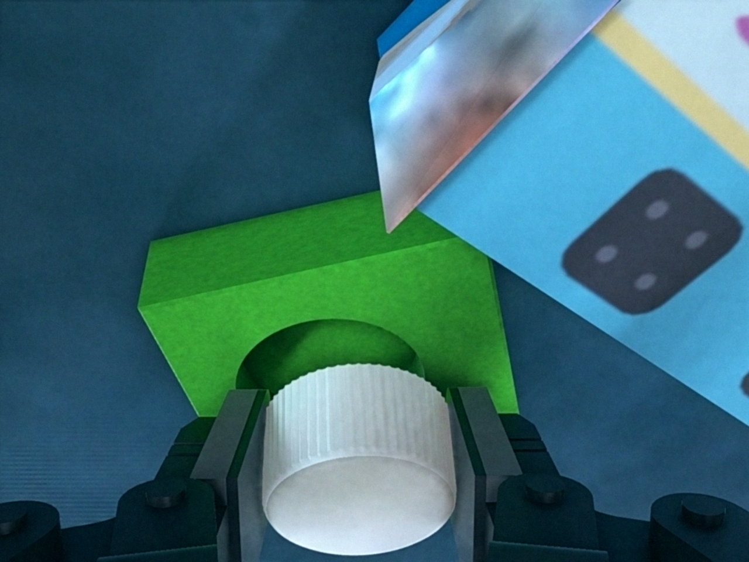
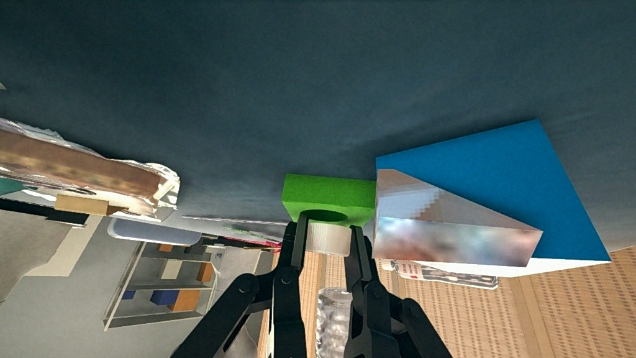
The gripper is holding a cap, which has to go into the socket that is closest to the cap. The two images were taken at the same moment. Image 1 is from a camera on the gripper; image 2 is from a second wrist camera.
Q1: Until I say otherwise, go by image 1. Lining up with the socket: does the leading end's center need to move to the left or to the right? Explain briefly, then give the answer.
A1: Leading end at (356, 421), socket at (331, 387)
Gap along the axis ≈ 6.5 mm
Pushed straight in, it lands at (354, 394)
Its miss has a component of 23.4 px to the right
Scale that way ≈ 5.53 px/mm
Offset = 23.4 / 5.53 = 4.2 mm
Answer: left
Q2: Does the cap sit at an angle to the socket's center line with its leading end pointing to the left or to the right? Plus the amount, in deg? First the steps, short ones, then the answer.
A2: Leading end at (356, 421)
10 mm back along its center line: (359, 470)
If it were straight, that would be at (360, 468)
The difference has a component of 1.1 px to the left
At about 5.96 px/mm, that's 1.1 / 5.96 = 0.2 mm
Its back end leans asin(0.2 / 10) = 1° that way, so its leading end points to the right
Answer: right, 1 deg
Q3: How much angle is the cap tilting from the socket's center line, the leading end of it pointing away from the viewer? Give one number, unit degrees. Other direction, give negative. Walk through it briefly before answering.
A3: If it were straight, the cap would be seen about 50° from end-on
It's seen about 54° from end-on
Its back end leans 54 - 50 = 4° away from the viewer, so its leading end points toward the viewer
Answer: -4
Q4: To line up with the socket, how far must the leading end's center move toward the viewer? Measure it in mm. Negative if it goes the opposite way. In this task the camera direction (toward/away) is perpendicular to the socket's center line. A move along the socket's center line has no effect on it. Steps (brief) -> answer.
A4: Image 1: leading end at (356, 421), socket at (331, 387)
Image 2: leading end at (328, 226), socket at (323, 216)
Let g be the gap along the axis, d the offset away from image 1's camera, and s the offset to the right in image 1
s ≈ 4.2 mm
In image 1 it looks 6.2 mm out along the axis: 0.74 g + 0.67 d - 0.01 s = 6.2
In image 2 it looks 7.0 mm out along the axis: 0.97 g + 0.23 d + 0.05 s = 7.0
Solving: g = 6.5 mm, d = 2.1 mm
Answer: 2.1
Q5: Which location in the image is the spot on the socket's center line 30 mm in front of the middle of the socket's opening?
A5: (337, 532)
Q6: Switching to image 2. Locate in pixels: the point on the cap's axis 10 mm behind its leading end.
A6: (326, 241)
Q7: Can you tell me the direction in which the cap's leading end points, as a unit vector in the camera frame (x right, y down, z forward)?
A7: [0.12, -0.93, 0.36]
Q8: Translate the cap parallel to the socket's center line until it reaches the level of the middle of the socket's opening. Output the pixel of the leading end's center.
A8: (328, 217)
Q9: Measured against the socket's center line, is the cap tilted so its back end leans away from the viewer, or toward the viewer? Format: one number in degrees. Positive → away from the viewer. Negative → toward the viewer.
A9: 4
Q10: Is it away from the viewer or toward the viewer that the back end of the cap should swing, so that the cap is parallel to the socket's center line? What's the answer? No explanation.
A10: toward
